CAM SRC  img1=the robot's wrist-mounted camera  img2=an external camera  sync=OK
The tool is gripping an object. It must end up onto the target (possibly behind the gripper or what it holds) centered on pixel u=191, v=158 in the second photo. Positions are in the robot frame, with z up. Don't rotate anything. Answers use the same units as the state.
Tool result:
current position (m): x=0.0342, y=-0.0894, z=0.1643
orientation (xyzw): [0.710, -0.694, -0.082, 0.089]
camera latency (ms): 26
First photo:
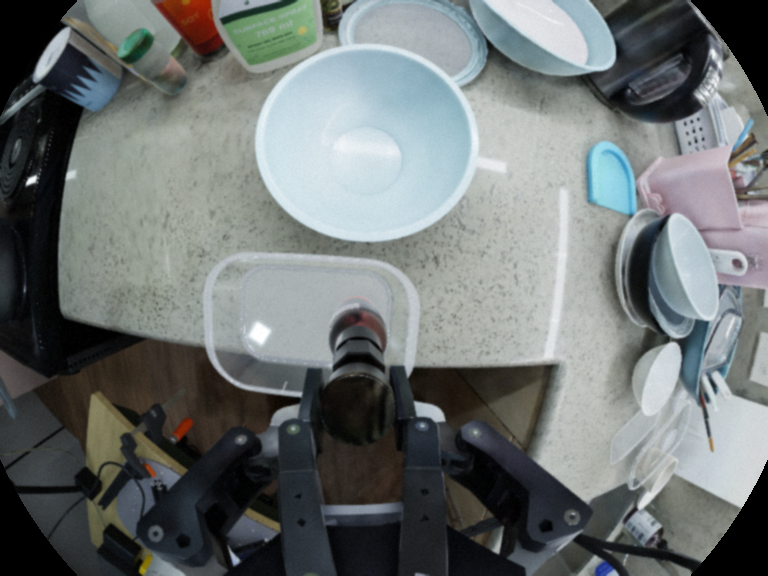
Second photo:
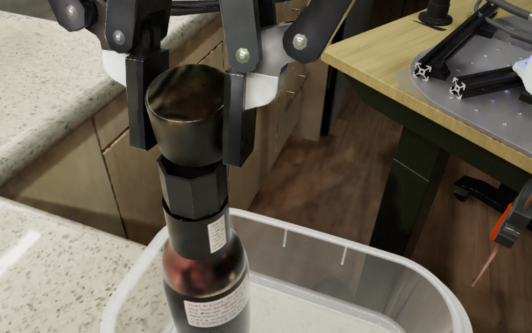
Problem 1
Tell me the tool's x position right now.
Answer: 0.0342
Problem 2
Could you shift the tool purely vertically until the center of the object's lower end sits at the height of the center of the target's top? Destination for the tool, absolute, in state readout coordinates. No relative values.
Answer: x=0.0342, y=-0.0894, z=0.1575
